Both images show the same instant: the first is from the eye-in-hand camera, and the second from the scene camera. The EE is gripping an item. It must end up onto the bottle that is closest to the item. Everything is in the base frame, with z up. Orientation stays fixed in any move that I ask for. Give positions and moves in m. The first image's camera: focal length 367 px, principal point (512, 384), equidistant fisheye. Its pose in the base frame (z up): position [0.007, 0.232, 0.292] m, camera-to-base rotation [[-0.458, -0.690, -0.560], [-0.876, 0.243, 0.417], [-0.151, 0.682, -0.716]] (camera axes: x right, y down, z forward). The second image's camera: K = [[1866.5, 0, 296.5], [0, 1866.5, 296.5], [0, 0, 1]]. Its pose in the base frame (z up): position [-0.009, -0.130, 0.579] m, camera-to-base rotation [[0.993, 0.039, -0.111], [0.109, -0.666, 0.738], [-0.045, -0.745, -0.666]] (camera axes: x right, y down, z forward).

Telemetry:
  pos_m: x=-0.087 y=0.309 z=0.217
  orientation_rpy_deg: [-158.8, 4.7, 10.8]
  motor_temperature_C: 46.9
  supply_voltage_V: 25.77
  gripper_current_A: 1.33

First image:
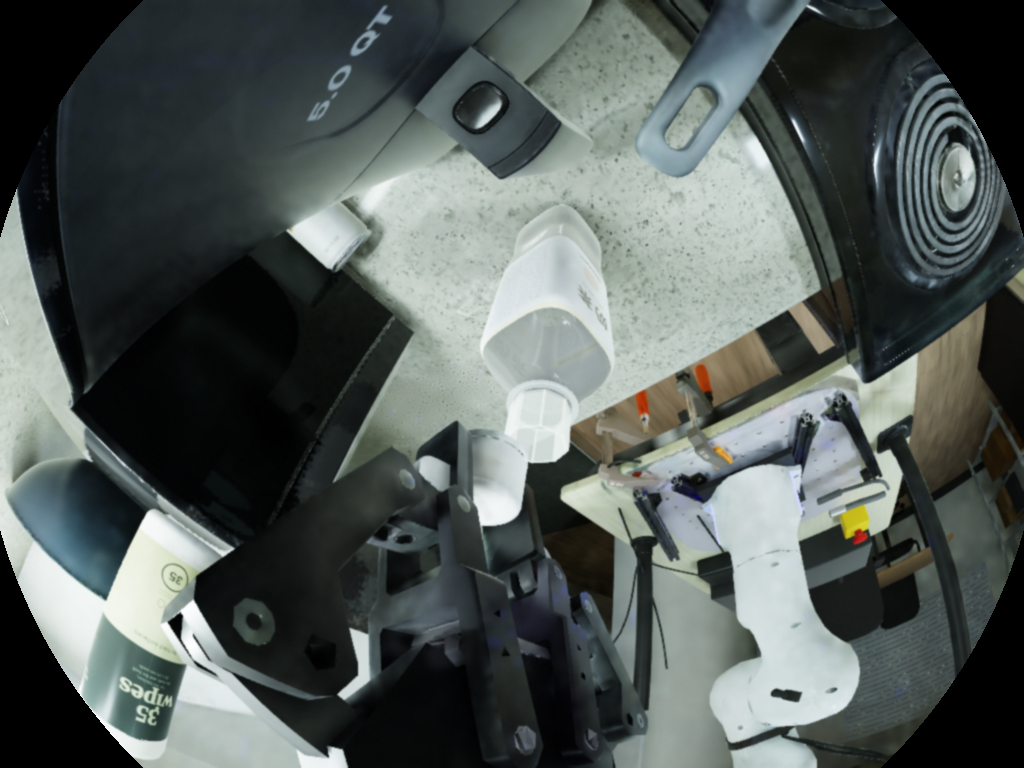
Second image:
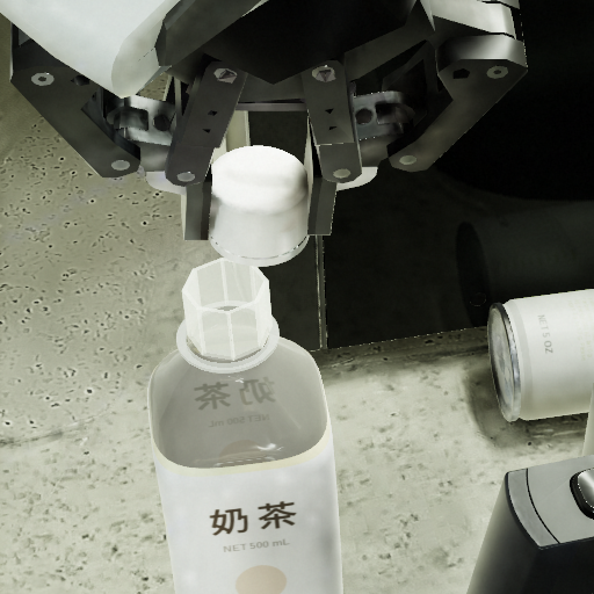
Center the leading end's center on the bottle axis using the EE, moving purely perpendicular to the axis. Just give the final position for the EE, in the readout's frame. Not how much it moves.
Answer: x=-0.096 y=0.294 z=0.217
